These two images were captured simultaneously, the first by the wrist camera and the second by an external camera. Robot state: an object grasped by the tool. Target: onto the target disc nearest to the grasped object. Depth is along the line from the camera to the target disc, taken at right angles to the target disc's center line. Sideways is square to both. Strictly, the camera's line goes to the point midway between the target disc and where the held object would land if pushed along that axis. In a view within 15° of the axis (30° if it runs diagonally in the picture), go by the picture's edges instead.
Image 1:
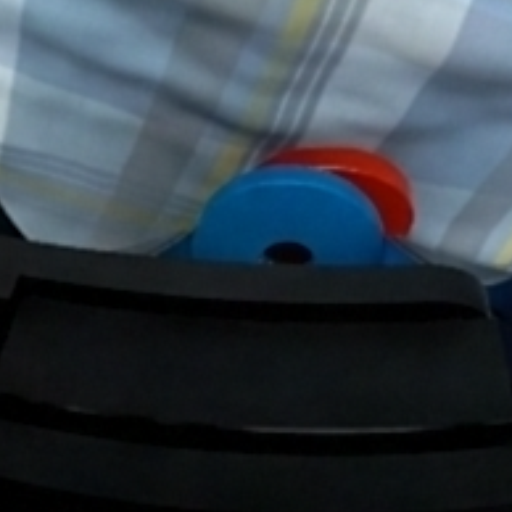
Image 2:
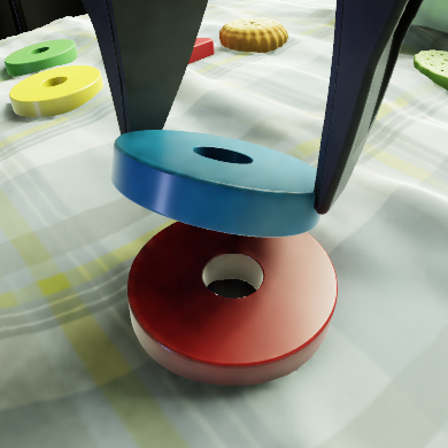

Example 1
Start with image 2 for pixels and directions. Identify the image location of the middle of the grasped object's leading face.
(215, 192)

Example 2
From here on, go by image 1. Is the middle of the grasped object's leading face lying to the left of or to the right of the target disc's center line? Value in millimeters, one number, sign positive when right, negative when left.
-9.1

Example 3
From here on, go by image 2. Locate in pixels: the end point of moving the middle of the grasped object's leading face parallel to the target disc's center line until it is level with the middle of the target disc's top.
(216, 238)

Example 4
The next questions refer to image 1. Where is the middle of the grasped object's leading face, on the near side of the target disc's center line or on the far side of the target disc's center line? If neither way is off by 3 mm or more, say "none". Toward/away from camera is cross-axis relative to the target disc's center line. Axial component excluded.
near side

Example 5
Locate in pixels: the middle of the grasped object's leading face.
(288, 245)

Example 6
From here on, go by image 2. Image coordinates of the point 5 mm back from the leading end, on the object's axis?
(220, 169)

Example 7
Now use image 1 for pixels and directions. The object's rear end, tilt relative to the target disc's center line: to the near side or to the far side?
near side

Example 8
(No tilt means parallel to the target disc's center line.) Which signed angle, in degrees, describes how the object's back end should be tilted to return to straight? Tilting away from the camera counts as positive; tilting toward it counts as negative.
+22°

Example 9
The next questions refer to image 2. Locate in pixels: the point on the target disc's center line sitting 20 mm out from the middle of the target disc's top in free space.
(235, 193)

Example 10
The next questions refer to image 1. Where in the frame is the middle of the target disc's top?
(326, 223)

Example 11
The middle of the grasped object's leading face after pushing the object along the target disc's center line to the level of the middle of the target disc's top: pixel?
(290, 205)

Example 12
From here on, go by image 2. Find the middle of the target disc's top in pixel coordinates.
(233, 274)

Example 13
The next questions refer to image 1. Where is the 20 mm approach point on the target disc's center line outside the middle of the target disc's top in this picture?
(325, 288)

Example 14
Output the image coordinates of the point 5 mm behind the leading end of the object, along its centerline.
(287, 257)

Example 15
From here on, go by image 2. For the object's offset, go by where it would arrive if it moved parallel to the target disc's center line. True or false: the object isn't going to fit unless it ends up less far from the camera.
True

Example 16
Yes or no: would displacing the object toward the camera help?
Yes
